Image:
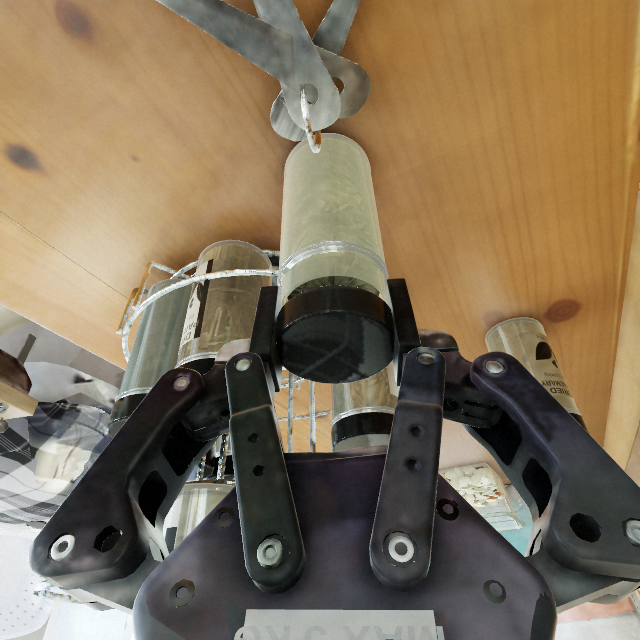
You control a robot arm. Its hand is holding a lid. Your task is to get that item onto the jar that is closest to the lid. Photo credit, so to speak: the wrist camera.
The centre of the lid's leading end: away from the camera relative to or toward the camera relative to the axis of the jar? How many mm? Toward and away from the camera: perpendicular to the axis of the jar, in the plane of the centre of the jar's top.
away, 5.8 mm

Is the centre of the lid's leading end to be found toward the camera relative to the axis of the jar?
no

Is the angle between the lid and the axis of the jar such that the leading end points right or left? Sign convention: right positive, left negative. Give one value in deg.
1

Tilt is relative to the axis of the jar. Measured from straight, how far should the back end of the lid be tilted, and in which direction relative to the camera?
4°, away from the camera

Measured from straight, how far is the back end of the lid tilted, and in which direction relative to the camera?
4°, toward the camera
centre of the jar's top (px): (334, 309)
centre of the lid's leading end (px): (335, 326)
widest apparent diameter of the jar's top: 107 px
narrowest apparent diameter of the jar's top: 66 px
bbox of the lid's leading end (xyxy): [276, 284, 394, 359]
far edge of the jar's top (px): (335, 339)
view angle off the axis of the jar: 52°
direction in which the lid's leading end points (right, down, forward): [0.00, -0.76, 0.65]
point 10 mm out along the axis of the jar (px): (335, 331)
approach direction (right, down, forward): [-0.02, -0.80, 0.60]
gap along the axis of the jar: 3.4 mm
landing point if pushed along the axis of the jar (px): (334, 319)
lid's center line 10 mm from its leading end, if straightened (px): (336, 348)
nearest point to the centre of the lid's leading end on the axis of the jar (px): (334, 317)
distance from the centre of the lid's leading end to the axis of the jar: 5.8 mm
